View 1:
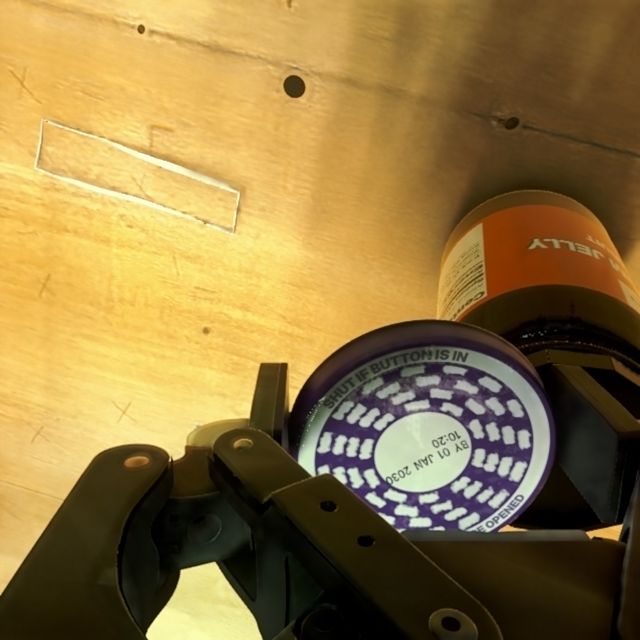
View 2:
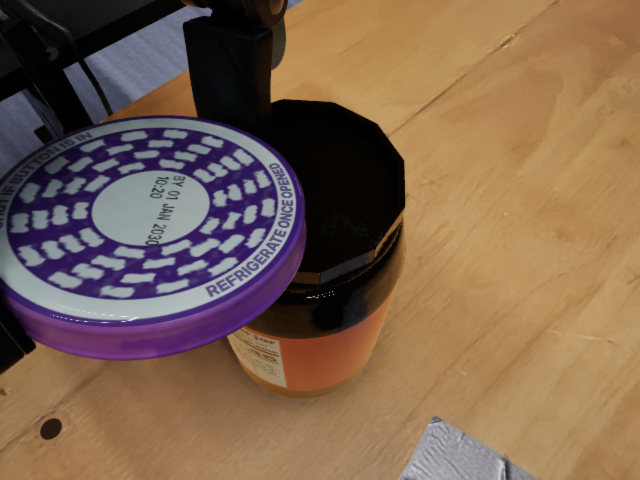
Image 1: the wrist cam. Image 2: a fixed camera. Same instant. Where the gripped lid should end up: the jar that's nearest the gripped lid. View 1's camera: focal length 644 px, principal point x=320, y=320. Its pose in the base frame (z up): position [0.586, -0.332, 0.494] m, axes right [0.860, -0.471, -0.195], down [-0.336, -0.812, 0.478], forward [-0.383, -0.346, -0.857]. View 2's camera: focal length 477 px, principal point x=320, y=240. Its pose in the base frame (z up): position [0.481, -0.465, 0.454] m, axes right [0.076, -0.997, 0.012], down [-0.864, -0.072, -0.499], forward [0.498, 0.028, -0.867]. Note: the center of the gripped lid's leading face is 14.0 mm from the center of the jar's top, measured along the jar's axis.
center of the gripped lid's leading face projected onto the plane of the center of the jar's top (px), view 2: x=173, y=257
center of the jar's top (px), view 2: x=298, y=176
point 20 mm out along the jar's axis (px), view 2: x=296, y=125
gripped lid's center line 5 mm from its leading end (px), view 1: x=421, y=448
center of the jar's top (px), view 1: x=558, y=455
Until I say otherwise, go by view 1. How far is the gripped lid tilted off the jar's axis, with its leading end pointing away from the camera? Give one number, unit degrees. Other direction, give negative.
1
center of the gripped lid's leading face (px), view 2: x=157, y=228
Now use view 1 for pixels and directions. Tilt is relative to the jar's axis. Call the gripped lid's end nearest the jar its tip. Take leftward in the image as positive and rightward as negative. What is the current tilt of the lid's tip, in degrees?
14°
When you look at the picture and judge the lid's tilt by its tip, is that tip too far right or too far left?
The tip is too far left.
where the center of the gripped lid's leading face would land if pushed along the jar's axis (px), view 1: x=421, y=404
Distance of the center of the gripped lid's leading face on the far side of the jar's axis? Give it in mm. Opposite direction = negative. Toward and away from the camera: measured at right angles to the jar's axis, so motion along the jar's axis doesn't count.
-18
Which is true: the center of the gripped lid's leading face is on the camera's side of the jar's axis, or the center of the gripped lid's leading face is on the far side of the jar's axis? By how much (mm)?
camera's side, 18 mm
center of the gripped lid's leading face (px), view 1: x=417, y=436
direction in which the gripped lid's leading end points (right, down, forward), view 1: [-0.04, -0.43, 0.90]
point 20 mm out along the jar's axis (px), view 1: x=568, y=508
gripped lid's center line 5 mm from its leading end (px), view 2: x=153, y=211
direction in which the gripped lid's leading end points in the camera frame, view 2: [-0.09, 0.69, 0.72]
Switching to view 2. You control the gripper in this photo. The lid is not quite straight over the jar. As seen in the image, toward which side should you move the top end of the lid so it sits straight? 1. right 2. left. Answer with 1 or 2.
2
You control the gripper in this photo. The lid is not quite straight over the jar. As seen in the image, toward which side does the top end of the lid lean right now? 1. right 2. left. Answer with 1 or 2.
1
